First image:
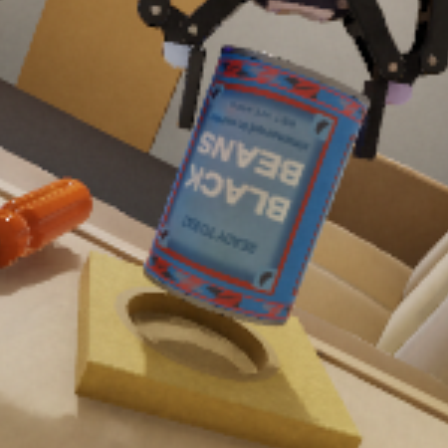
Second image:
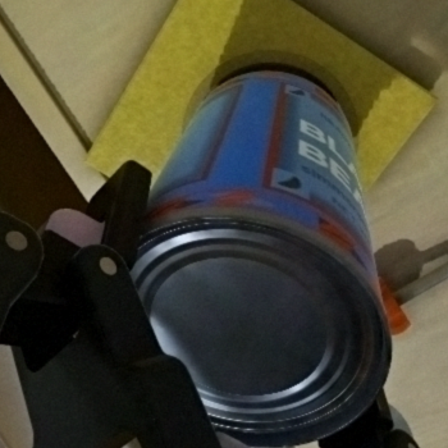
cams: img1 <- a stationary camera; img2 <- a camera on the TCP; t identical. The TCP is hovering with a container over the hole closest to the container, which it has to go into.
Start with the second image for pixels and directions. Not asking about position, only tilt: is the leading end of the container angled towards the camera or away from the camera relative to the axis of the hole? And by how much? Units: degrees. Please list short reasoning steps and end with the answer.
If it were straight, the container would be seen about 17° from end-on
It's seen about 26° from end-on
Its tail end leans 26 - 17 = 9° away from the camera, so its leading end points towards the camera
So: Towards, 9°

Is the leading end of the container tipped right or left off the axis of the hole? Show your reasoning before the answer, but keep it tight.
Leading end at [268, 149]
50 mm back along its center line: [258, 208]
If it were straight, that would be at [269, 189]
The difference has a component of 12.1 px left
At about 2.8 px/mm, that's 12.1 / 2.8 = 4.3 mm
Its tail end leans asin(4.3 / 50) = 5° that way, so its leading end points right
So: Right

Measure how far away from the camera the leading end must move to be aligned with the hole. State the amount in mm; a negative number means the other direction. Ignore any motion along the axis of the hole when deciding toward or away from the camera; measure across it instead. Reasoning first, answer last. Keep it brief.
The second image: leading end at [268, 149], hole at [269, 138]
The first image: leading end at [214, 296], hole at [198, 330]
Let g be the gap along the axis, d the offset away from the second image's camera, and s the offset to the right in the second image
s ≈ -0.2 mm
In the second image it looks 4.8 mm out along the axis: 0.27 g + 0.96 d = 4.8
In the first image it looks 17.9 mm out along the axis: 0.93 g + 0.23 d - 0.3 s = 17.9
Solving: g = 19.3 mm, d = -0.4 mm
So: 0.4
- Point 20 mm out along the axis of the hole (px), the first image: [214, 295]
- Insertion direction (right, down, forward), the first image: [-0.40, 0.89, 0.21]
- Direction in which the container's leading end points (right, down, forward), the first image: [-0.35, 0.94, 0.05]
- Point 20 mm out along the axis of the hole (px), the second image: [269, 150]
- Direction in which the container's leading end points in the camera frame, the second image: [0.16, -0.38, 0.91]
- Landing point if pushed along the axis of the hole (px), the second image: [268, 137]
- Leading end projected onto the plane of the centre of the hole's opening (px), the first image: [199, 331]
